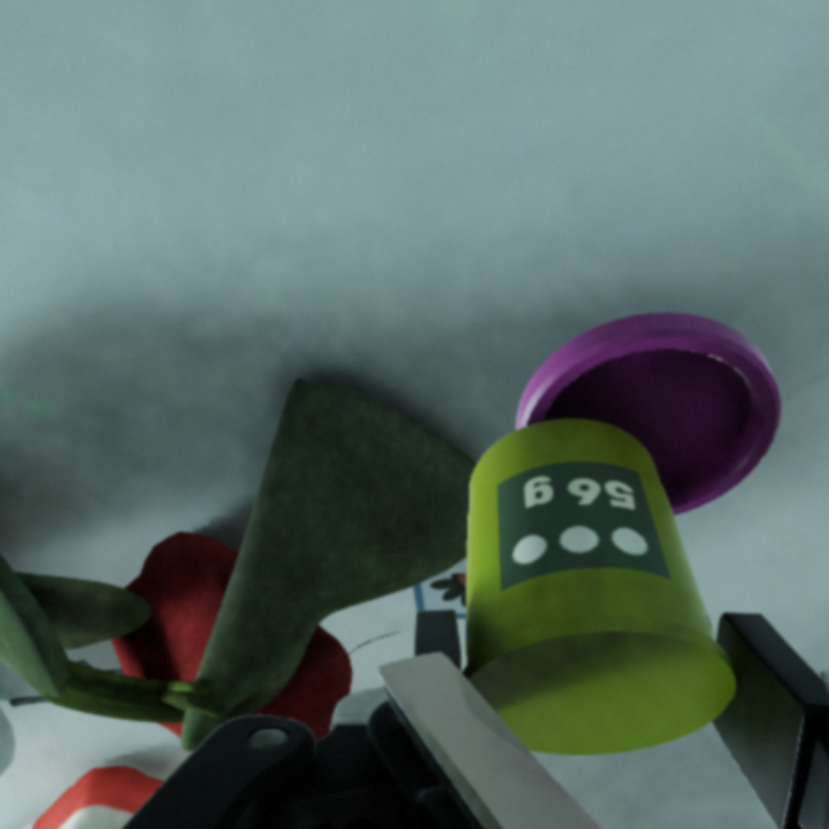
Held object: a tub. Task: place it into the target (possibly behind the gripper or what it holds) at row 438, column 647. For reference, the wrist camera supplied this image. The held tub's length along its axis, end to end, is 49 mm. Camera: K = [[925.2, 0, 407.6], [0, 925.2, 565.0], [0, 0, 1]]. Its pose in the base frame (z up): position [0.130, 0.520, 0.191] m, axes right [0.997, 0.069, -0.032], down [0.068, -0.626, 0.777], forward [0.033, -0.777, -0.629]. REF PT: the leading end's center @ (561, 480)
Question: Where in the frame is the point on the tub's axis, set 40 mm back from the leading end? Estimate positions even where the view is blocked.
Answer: (578, 653)
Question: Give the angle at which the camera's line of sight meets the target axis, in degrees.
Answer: 44°
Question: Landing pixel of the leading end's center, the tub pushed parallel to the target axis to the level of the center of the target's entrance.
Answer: (560, 471)
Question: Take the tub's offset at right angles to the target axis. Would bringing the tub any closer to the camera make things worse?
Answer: No
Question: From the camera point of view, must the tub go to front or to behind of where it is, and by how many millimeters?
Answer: To front, 5 mm
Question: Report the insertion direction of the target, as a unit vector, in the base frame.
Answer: [0.00, 0.00, -1.00]
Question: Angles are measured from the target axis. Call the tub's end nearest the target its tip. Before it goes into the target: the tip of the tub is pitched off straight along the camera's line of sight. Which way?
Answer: Toward the lens
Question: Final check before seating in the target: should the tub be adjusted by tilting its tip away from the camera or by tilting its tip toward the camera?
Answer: It should be adjusted by tilting its tip 4° away from the camera.
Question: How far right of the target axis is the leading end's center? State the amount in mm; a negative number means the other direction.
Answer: -18
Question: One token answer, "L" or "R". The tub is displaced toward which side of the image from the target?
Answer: L
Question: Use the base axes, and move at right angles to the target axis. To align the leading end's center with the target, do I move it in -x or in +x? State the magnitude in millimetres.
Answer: +x, 15 mm
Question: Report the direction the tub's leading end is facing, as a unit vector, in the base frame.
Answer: [-0.02, 0.07, -1.00]
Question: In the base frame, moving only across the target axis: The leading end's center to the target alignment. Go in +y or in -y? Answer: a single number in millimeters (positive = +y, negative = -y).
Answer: 11
